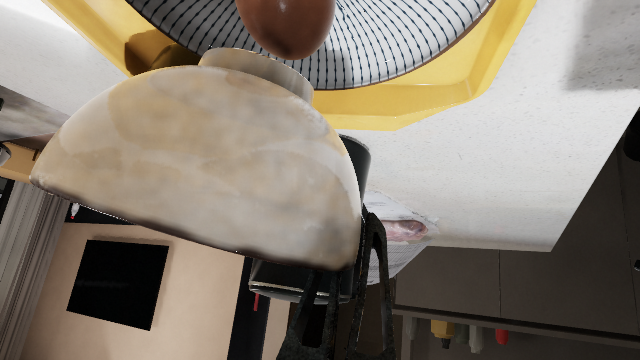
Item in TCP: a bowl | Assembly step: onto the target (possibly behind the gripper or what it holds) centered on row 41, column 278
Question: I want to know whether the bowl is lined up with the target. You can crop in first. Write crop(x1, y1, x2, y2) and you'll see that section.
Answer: crop(100, 0, 450, 350)
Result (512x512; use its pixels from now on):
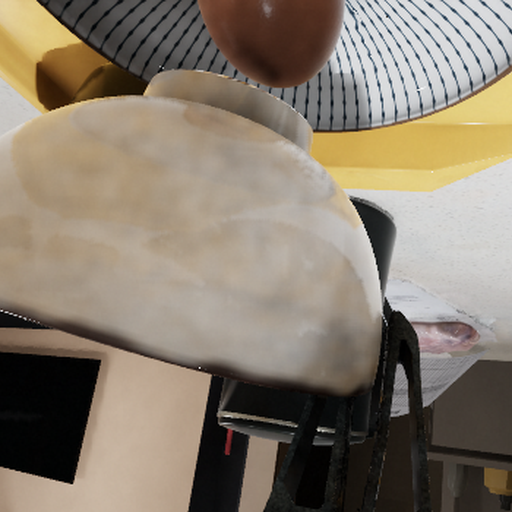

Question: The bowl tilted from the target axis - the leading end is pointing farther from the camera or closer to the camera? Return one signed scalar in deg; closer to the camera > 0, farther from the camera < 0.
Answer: 11

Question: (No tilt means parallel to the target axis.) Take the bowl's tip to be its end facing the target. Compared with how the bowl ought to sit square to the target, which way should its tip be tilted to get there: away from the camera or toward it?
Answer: Away from the camera

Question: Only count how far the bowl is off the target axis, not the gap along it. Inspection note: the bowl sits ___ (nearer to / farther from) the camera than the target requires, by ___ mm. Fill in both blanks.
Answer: Farther from, 5 mm

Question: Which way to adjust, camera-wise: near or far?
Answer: Near.

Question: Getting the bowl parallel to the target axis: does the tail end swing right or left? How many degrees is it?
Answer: Right, 5 deg
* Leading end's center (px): (234,110)
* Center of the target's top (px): (261,59)
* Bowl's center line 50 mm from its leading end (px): (186,281)
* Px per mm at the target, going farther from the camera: 2.2
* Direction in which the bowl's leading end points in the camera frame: [0.24, -0.96, 0.11]
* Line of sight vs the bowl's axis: 71 deg
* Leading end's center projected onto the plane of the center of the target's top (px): (242,65)
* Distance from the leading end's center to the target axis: 7 mm
